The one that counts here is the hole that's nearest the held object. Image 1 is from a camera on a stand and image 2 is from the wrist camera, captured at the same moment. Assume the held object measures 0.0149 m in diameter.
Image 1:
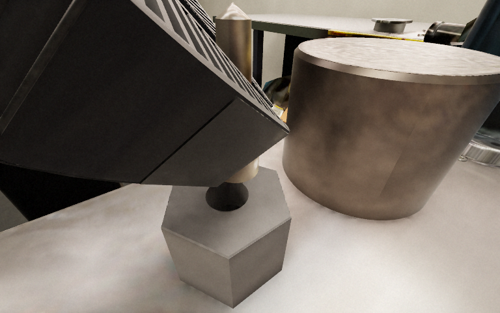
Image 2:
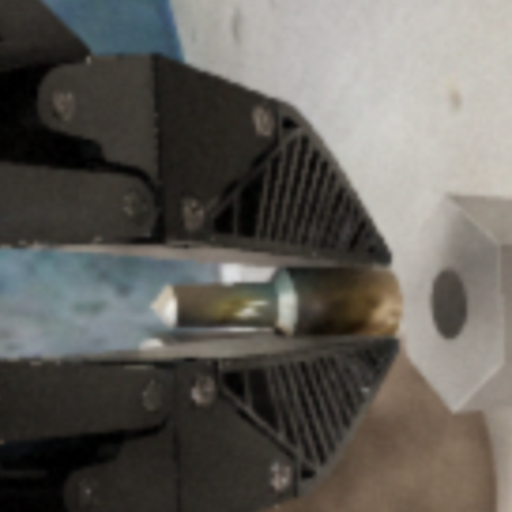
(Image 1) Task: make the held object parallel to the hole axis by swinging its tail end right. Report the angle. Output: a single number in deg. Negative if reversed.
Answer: -0.9
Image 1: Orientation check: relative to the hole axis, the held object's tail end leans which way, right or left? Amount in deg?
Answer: Right, 0.9 degrees
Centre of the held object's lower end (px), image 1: (235, 167)
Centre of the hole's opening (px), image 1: (227, 194)
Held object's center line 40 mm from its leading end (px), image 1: (233, 27)
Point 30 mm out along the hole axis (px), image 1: (221, 119)
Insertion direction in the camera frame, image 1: [-0.01, 0.81, 0.58]
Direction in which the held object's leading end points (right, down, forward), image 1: [-0.02, 0.82, 0.57]
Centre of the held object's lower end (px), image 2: (386, 302)
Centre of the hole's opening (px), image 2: (448, 304)
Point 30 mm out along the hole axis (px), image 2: (311, 306)
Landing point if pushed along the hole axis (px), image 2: (440, 301)
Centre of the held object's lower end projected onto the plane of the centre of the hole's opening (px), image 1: (236, 195)
